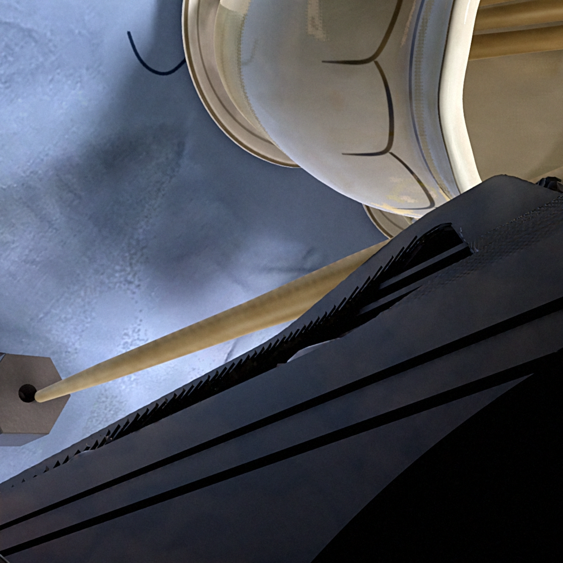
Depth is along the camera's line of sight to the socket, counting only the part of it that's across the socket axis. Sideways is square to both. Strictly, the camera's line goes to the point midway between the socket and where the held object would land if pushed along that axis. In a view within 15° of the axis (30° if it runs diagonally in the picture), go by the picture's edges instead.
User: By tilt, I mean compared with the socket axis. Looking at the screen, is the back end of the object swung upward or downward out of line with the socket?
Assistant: downward
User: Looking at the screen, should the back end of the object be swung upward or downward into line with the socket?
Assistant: upward
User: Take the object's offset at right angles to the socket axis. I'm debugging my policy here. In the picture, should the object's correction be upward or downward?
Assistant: Upward
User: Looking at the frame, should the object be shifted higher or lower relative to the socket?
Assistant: Higher
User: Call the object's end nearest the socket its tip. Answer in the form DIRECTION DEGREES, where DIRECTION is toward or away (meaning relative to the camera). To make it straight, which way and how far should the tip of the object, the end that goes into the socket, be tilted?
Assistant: toward 5
